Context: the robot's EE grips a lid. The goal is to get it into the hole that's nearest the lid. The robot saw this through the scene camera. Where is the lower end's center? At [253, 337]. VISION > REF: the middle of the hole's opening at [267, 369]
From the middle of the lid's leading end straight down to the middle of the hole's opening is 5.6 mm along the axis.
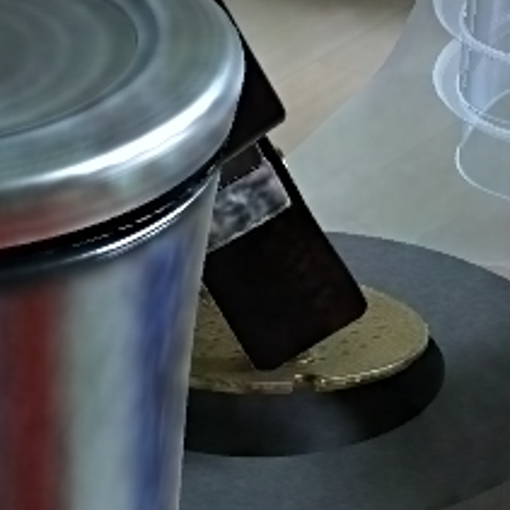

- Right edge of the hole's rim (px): [445, 366]
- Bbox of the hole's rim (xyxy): [92, 288, 444, 457]
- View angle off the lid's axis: 71°
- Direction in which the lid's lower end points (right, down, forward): [-0.04, 0.94, 0.33]
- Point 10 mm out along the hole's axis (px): [266, 317]
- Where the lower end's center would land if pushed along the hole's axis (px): [254, 366]
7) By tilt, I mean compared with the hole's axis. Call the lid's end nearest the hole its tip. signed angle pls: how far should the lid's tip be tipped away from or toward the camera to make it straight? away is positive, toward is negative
+9°
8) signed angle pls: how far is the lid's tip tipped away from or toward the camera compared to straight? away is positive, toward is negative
-9°
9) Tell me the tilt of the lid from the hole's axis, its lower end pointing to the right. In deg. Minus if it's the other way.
-4
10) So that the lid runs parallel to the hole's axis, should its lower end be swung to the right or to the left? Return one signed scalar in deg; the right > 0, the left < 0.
4
